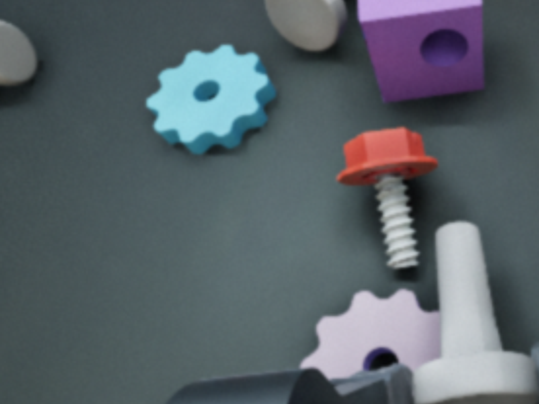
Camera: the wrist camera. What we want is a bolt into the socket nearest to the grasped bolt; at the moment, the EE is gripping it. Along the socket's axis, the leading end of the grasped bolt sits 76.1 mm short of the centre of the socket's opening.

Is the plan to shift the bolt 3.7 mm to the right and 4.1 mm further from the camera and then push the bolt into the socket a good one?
Not yet. That move goes the wrong way. Tilt the bolt's tail end 7° further from the camera, pivoting on its leading end. Shift the bolt 3.7 mm to the right and 4.1 mm nearer to the camera. Then push it straight in.

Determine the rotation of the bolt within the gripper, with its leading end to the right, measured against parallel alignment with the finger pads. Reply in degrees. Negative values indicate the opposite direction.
-1

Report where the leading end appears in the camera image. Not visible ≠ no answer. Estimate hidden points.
[457, 233]

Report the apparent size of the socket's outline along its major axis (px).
48 px

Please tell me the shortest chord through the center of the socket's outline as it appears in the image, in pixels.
37 px

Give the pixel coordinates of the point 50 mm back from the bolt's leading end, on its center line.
[475, 389]

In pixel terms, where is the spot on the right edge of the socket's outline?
[468, 45]

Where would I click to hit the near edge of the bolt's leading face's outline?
[455, 221]

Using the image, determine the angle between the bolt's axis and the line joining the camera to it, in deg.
58°

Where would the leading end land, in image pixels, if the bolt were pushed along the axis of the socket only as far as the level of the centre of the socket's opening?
[435, 58]

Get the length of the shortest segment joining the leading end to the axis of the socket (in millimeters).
5.6 mm
